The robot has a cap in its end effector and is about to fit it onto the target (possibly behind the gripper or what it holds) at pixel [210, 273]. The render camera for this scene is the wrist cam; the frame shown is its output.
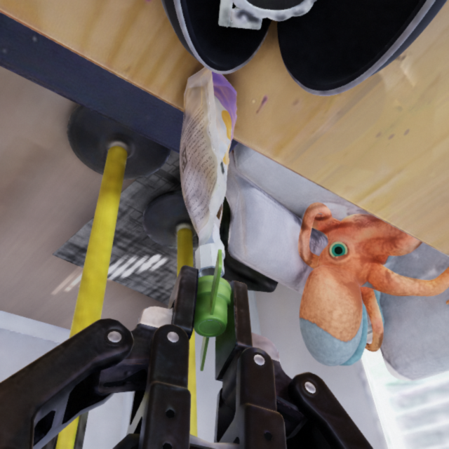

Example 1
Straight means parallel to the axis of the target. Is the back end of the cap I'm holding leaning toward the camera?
Yes.
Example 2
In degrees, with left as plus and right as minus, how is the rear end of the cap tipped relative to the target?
+2°
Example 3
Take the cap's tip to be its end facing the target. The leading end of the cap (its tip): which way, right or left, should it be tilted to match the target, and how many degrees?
Left, 2°
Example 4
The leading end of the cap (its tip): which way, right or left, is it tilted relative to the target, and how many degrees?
Right, 2°
